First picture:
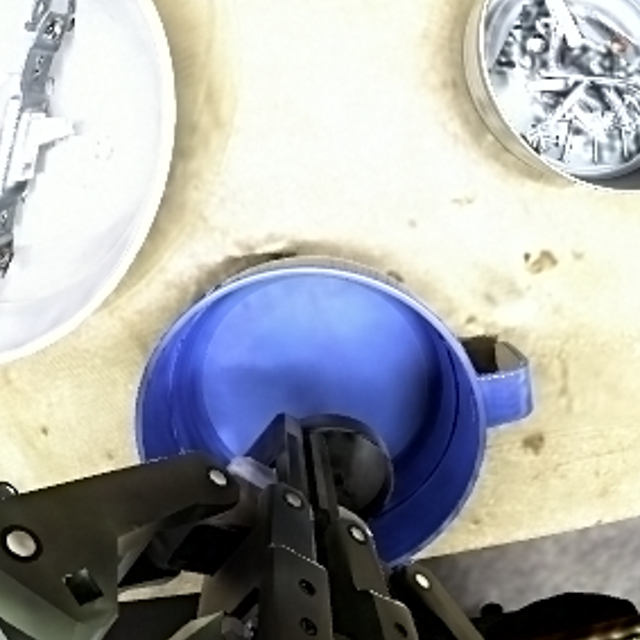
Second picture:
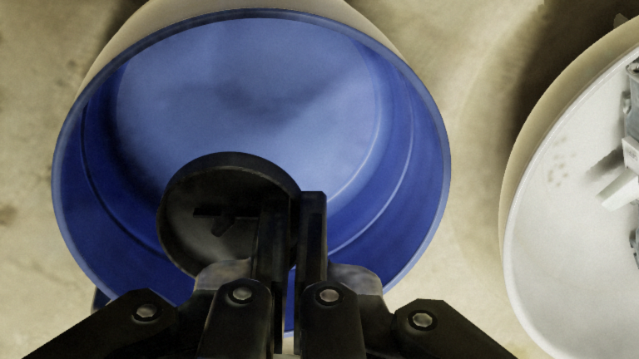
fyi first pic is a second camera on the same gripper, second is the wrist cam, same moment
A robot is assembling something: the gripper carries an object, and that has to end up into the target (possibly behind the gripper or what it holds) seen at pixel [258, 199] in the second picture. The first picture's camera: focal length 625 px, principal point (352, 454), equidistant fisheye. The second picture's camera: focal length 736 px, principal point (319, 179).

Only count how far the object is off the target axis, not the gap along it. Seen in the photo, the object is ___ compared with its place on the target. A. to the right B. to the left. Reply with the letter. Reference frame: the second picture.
B

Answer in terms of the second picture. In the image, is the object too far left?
Yes

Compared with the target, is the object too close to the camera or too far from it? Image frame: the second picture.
Too close

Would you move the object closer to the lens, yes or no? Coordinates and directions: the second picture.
No

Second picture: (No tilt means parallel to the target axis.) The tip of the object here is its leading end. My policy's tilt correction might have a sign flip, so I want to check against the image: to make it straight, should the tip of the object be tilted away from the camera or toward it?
The tip should be tilted toward the camera.

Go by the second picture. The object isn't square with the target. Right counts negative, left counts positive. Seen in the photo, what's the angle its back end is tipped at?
8°

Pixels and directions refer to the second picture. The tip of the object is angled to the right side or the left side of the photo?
It is angled to the right side.
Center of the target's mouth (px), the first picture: (308, 445)
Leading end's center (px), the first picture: (325, 469)
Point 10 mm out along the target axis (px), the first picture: (307, 461)
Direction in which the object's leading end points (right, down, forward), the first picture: [-0.12, -0.56, 0.82]
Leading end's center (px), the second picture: (235, 213)
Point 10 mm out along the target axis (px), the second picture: (261, 221)
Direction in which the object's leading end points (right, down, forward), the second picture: [0.01, -0.52, 0.85]
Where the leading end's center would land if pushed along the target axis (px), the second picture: (234, 199)
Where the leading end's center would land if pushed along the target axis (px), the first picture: (325, 458)

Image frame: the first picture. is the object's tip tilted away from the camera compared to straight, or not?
no
